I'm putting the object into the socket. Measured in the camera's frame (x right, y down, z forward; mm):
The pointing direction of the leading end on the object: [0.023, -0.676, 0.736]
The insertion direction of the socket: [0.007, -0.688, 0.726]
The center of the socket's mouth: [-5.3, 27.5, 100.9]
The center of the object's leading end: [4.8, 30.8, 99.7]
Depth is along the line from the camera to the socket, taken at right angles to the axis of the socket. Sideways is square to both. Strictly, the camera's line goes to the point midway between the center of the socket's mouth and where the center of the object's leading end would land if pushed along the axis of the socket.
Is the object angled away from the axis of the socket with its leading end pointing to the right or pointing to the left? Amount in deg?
1° right

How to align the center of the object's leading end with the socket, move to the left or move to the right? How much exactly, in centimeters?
1.01 cm left

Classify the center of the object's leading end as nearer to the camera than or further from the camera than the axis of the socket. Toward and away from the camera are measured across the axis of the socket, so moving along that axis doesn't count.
Further

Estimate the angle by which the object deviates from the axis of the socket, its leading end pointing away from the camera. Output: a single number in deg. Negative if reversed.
1
